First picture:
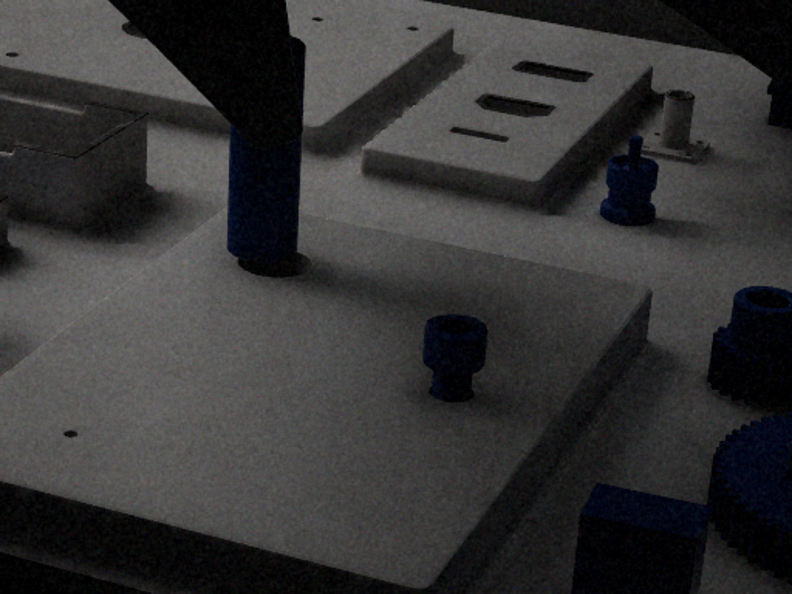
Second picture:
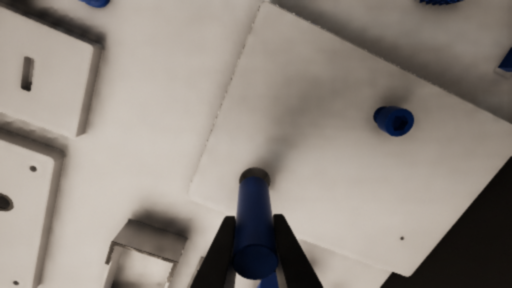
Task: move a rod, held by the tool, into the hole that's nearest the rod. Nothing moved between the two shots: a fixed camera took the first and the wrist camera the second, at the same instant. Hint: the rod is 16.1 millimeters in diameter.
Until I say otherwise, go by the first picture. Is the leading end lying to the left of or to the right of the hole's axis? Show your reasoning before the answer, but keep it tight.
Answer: Leading end at [261, 249], hole at [275, 262]
Gap along the axis ≈ 2.7 mm
Pushed straight in, it lands at [261, 260]
Its miss has a component of 14.0 px left
Scale that way ≈ 4.4 px/mm
Offset = 14.0 / 4.4 = 3.2 mm
=> left
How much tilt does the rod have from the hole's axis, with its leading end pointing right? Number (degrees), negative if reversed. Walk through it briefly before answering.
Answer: Leading end at [261, 249]
20 mm back along its center line: [264, 167]
If it were straight, that would be at [265, 167]
The difference has a component of 1.0 px left
At about 4.47 px/mm, that's 1.0 / 4.47 = 0.2 mm
Its rear end leans asin(0.2 / 20) = 1° that way, so its leading end points right
=> 1
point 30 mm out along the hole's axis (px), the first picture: [281, 138]
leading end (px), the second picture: [253, 189]
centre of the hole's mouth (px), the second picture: [254, 181]
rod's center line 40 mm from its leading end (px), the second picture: [255, 244]
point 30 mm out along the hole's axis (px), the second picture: [255, 215]
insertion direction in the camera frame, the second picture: [-0.01, -0.33, 0.94]
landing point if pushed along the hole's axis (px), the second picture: [253, 186]
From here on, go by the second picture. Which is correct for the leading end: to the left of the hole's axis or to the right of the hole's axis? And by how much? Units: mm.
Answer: left, 0.7 mm
